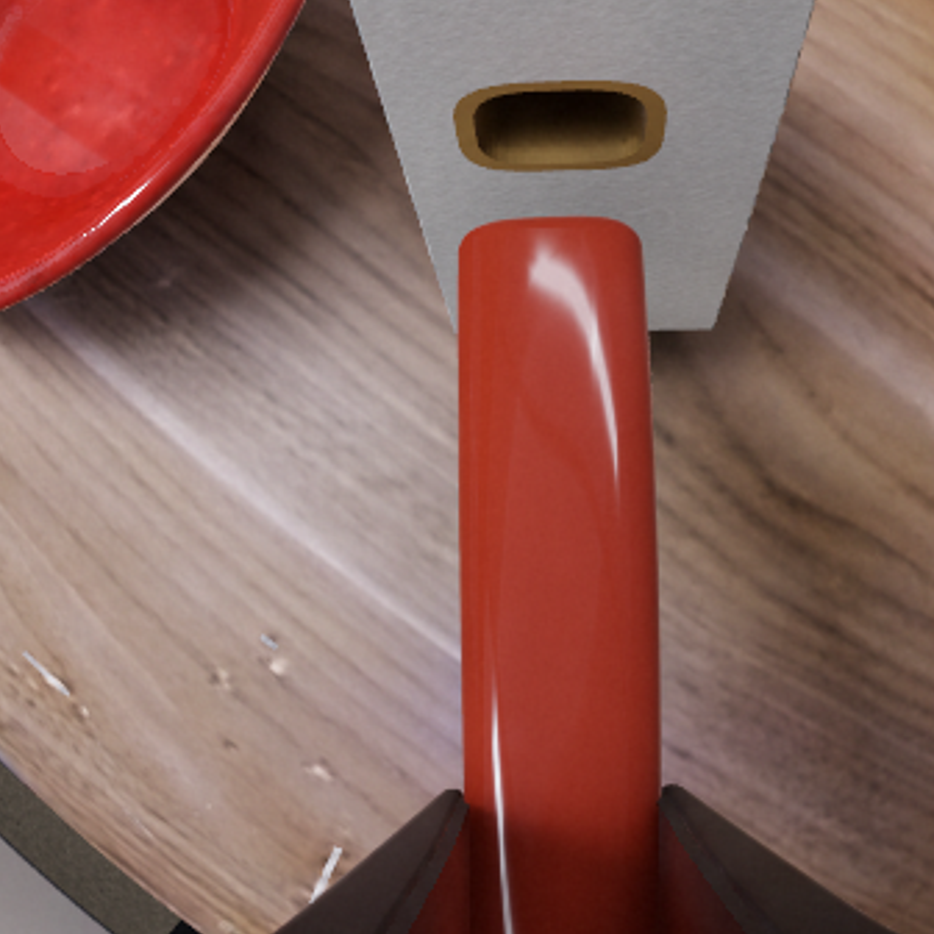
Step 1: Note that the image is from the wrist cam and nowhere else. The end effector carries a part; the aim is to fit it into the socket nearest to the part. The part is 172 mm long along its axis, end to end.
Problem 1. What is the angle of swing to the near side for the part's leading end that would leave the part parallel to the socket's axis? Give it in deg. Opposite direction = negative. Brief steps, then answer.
If it were straight, the part would be seen about 58° from end-on
It's seen about 52° from end-on
Its back end leans 58 - 52 = 6° to the near side, so its leading end points to the far side
Final answer: 6

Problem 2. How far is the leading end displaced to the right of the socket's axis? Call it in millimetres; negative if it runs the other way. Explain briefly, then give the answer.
Leading end at [549, 237], socket at [560, 128]
Gap along the axis ≈ 15.9 mm
Pushed straight in, it lands at [547, 129]
Its miss has a component of 12.9 px left
Scale that way ≈ 8.19 px/mm
Offset = 12.9 / 8.19 = 1.6 mm
Final answer: -1.6

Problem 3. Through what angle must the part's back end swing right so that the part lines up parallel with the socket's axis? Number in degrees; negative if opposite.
-1
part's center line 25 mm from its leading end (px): [556, 440]
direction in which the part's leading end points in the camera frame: [0.00, -0.91, 0.41]
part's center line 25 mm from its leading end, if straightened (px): [552, 450]
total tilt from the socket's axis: 6 deg
